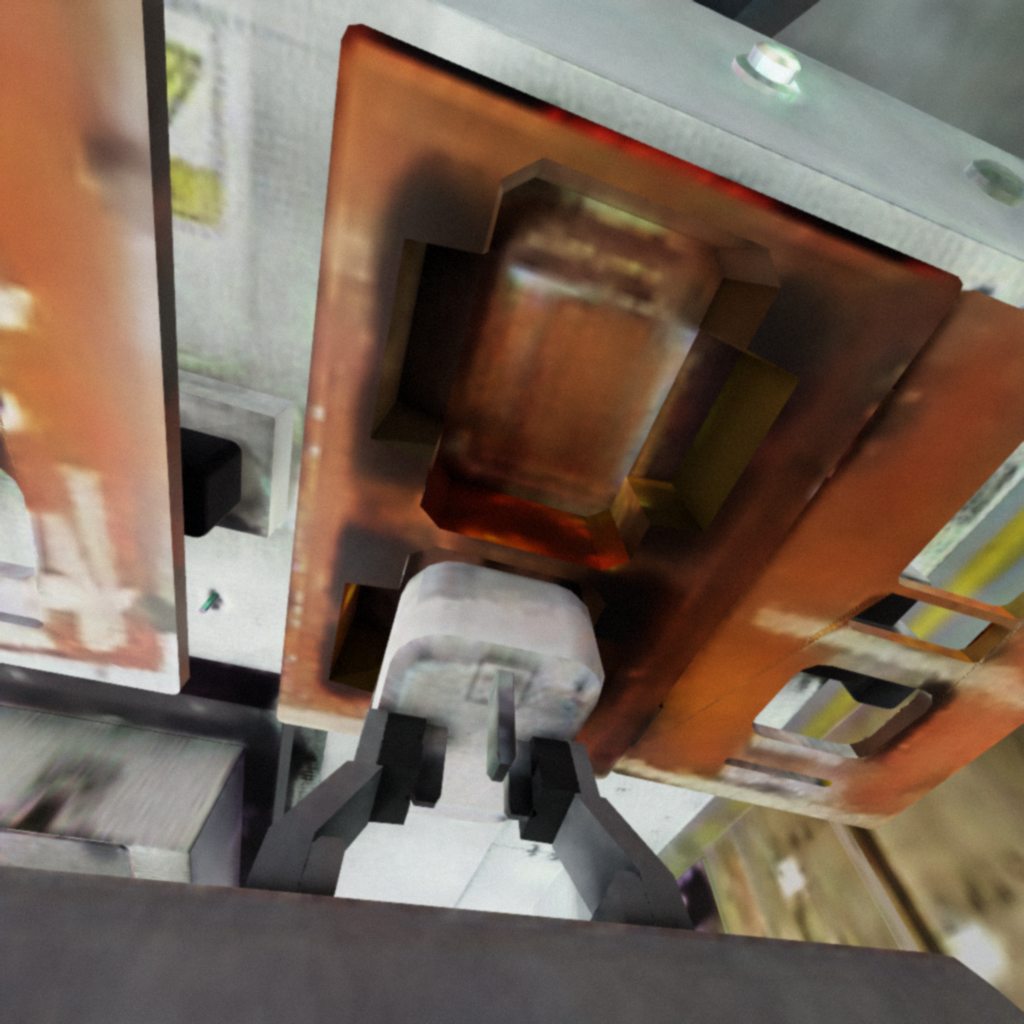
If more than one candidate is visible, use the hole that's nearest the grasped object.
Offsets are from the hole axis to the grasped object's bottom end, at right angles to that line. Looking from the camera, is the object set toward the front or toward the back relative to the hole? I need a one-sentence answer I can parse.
It is set toward the front.
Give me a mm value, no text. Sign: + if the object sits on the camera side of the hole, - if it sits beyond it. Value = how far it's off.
3
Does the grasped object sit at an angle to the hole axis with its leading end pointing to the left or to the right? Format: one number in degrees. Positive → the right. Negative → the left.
-1
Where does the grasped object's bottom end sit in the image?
[475, 660]
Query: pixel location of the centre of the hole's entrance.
[476, 664]
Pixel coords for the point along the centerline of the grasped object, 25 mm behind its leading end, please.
[471, 730]
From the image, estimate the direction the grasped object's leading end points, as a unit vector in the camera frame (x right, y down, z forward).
[-0.02, -0.50, 0.86]
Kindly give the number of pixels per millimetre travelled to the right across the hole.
3.0
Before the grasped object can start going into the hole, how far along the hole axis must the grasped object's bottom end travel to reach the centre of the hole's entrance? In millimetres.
1 mm
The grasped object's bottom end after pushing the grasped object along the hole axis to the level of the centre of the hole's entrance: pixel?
[475, 657]
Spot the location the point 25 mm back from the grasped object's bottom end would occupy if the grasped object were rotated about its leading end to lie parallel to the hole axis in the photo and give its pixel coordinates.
[469, 730]
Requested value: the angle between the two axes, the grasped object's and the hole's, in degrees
1°
